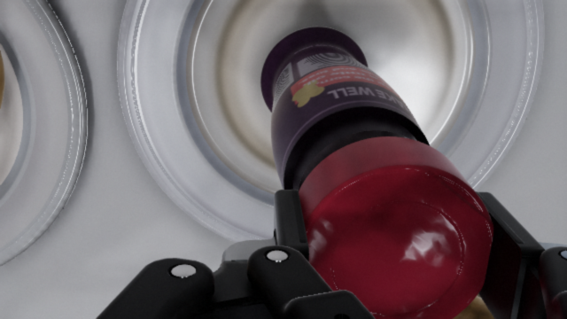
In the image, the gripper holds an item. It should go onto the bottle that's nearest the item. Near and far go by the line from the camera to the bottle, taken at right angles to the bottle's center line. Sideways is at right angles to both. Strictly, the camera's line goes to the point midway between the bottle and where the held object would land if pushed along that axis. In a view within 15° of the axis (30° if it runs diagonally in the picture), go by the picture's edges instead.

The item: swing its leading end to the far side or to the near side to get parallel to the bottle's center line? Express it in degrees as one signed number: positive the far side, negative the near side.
-5

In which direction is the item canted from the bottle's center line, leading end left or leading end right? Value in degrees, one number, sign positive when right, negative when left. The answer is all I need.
+1

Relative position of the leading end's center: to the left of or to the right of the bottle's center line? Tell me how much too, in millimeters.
0 mm
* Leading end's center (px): (380,220)
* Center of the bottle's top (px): (367,195)
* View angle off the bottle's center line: 33°
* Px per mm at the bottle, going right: 3.4
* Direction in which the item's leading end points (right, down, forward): [-0.05, -0.38, 0.92]
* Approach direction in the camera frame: [-0.10, -0.44, 0.89]
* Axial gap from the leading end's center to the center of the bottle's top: 14 mm
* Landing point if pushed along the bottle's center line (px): (369,195)
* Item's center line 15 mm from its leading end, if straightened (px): (395,251)
